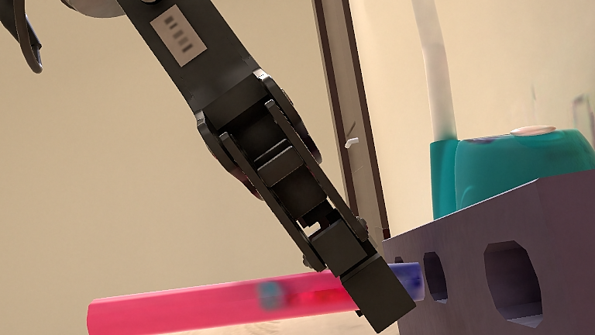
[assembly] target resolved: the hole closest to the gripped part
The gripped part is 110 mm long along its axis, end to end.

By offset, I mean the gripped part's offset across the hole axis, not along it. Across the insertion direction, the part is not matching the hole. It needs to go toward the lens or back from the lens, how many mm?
Back from the lens, 2.5 mm.
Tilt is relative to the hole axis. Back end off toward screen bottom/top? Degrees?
Toward screen top, 4°
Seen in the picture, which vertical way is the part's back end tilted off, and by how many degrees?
Up, 4°
